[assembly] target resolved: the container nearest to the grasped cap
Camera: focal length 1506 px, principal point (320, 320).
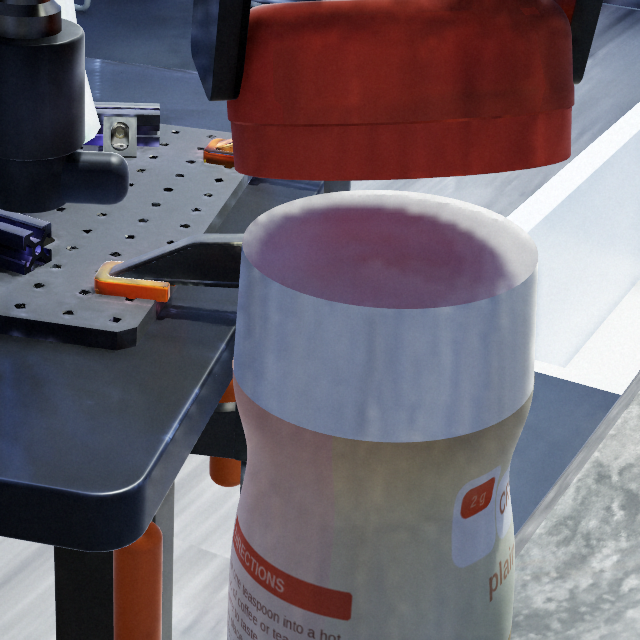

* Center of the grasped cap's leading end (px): (401, 162)
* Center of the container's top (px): (390, 242)
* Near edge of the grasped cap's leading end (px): (395, 180)
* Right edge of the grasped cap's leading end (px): (570, 155)
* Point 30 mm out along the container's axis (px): (399, 113)
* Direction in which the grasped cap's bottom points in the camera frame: [0.04, 0.98, 0.19]
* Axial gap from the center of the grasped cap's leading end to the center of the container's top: 19.1 mm
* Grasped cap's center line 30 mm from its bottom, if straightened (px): (411, 26)
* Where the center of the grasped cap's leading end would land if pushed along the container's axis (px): (395, 243)
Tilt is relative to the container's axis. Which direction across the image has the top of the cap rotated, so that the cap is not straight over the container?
Left
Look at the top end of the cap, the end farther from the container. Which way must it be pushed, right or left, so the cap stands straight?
Right
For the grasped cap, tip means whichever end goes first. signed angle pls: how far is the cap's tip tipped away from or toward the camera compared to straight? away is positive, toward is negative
-15°
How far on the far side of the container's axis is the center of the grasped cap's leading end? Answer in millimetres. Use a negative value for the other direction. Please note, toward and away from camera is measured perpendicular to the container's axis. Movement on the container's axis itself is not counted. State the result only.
-0.5
